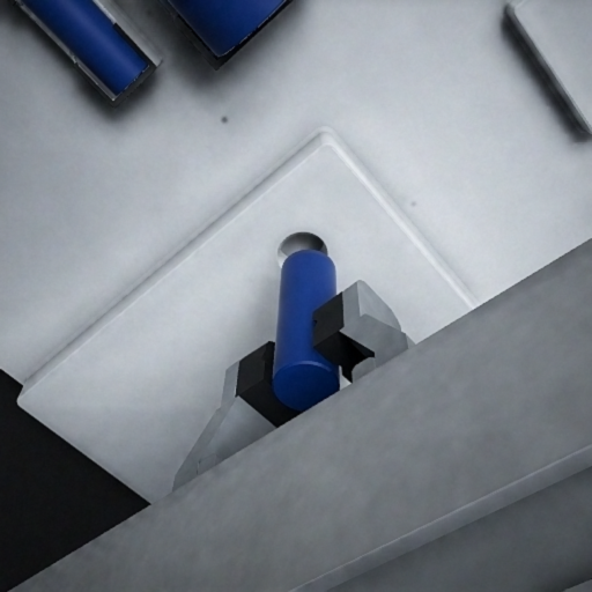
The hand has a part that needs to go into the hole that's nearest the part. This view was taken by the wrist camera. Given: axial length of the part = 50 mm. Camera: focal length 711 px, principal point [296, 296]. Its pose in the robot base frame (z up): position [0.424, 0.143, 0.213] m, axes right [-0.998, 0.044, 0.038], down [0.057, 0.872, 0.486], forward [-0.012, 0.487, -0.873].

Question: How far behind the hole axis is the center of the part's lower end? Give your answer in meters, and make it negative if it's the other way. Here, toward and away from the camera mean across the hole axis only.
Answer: -0.008

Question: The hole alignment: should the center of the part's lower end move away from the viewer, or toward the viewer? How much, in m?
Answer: Away, 0.008 m

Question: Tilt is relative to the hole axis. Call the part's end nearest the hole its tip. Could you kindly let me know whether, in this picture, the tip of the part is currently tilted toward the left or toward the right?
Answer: The tip is tilted toward the right.

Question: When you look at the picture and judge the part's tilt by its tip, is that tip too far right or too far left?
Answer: The tip is too far right.

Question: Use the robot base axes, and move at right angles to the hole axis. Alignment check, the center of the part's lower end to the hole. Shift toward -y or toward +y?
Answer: +y

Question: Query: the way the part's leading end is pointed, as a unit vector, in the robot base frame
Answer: [-0.07, -0.11, -0.99]

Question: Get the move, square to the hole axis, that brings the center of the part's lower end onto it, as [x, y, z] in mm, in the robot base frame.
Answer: [0.9, 7.8, 0.0]

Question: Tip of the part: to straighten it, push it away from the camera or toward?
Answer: Away

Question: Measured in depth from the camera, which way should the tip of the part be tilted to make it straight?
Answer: Away from the camera

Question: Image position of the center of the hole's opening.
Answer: [302, 255]

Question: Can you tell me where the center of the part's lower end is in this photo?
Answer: [308, 271]

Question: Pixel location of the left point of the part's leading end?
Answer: [281, 273]

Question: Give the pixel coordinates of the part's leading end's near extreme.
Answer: [305, 248]

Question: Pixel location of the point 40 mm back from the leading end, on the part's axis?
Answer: [306, 360]

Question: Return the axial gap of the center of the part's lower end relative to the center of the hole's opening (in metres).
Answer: 0.027 m

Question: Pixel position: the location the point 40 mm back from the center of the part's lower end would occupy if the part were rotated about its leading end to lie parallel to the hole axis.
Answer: [317, 345]

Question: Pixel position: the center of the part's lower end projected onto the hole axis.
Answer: [306, 295]

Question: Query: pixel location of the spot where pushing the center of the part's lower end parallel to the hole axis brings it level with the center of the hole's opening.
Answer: [304, 233]

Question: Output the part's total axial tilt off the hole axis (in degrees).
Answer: 8°
